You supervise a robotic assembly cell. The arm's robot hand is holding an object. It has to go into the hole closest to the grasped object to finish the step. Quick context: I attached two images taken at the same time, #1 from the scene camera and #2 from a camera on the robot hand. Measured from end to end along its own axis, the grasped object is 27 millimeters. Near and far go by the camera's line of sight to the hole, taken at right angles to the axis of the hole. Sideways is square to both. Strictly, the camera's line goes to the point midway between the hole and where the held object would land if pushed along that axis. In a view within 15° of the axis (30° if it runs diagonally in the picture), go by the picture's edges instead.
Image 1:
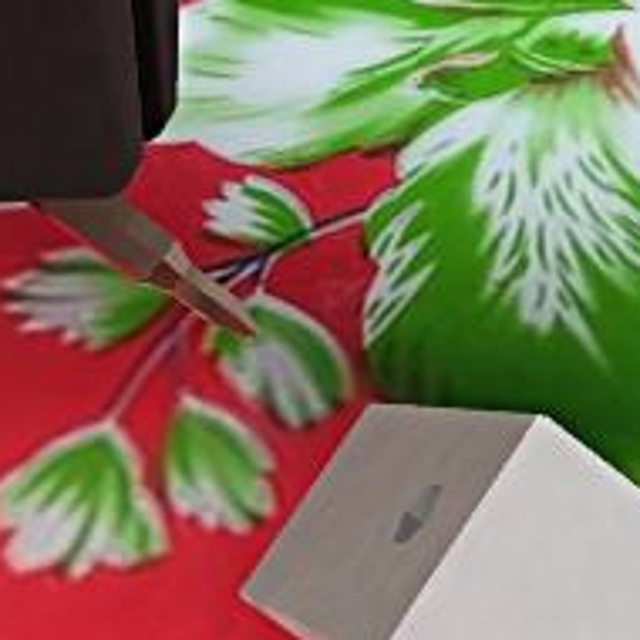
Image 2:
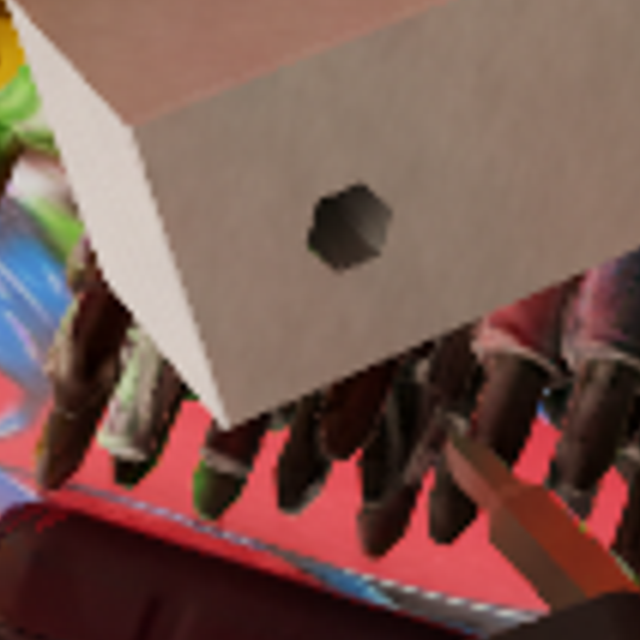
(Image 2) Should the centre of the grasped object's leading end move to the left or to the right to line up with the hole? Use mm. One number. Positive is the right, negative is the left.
+4.1
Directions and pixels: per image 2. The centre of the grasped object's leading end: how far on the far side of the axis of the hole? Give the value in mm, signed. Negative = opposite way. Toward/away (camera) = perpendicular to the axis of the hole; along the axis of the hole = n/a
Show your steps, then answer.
Image 2: leading end at (451,440), hole at (349,228)
Image 1: leading end at (256,334), hole at (418,513)
Let g be the gap along the axis, d the offset away from image 2's camera, and s the offset to the right in image 2
s ≈ -4.1 mm
In image 2 it looks 11.8 mm out along the axis: 0.57 g + 0.82 d + 0.02 s = 11.8
In image 1 it looks 17.1 mm out along the axis: 0.95 g + 0.16 d + 0.26 s = 17.1
Solving: g = 18.9 mm, d = 1.4 mm
=> +1.4
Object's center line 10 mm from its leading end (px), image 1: (145,252)
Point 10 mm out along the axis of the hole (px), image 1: (315,438)
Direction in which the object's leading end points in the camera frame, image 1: [0.76, 0.59, 0.26]
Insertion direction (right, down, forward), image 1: [0.76, 0.60, 0.25]
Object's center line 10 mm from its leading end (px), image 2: (536,531)
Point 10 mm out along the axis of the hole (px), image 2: (421,301)
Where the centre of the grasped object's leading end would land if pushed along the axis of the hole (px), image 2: (313,292)
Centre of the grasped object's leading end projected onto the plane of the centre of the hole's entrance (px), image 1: (454,482)
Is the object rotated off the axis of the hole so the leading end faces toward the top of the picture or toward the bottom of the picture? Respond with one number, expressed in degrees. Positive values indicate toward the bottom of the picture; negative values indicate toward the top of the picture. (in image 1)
0
